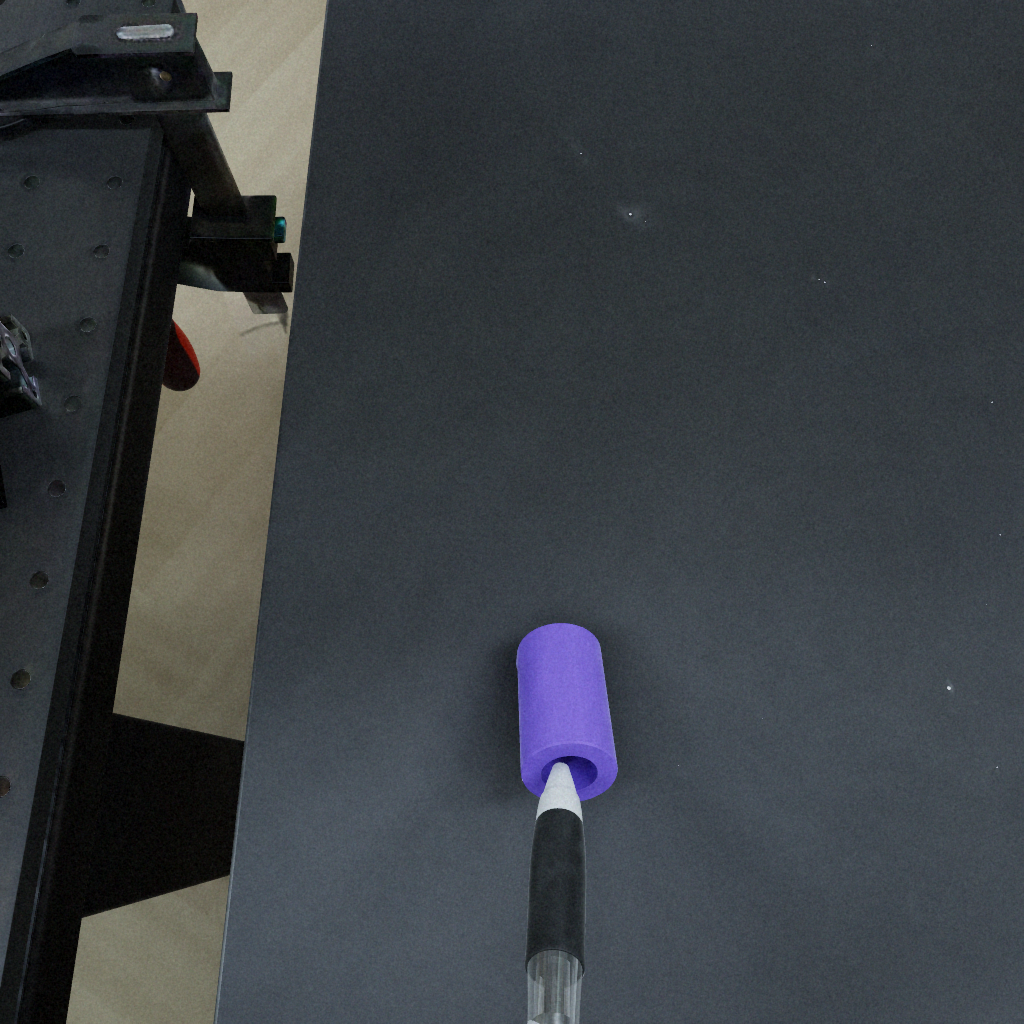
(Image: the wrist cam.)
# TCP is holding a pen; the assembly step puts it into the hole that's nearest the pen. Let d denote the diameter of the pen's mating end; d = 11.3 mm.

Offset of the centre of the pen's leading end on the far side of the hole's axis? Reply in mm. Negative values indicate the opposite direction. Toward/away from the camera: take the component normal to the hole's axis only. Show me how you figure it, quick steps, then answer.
Leading end at (560, 768), hole at (569, 774)
Gap along the axis ≈ 1.3 mm
Pushed straight in, it lands at (560, 763)
Its miss has a component of 11.2 px toward the camera
Scale that way ≈ 2.56 px/mm
Offset = 11.2 / 2.56 = 4.4 mm
Final answer: -4.4
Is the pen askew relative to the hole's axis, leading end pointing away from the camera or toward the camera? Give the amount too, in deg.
away, 12°
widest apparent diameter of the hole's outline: 57 px
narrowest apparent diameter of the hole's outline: 35 px
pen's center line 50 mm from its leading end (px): (555, 953)
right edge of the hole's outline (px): (597, 772)
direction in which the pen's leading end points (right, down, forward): [0.07, -0.41, 0.91]
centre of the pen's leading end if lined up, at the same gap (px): (569, 778)
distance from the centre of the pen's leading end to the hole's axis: 4.8 mm
